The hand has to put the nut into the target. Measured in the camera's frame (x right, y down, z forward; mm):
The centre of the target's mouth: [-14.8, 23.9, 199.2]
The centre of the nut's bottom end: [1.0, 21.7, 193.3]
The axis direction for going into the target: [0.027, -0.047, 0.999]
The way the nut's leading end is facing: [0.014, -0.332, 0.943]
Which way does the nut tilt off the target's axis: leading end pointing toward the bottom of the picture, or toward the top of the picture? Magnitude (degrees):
17 deg up

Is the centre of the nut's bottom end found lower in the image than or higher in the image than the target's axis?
higher

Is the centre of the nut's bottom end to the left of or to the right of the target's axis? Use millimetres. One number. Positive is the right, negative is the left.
16

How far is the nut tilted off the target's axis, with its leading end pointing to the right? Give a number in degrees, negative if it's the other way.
-1
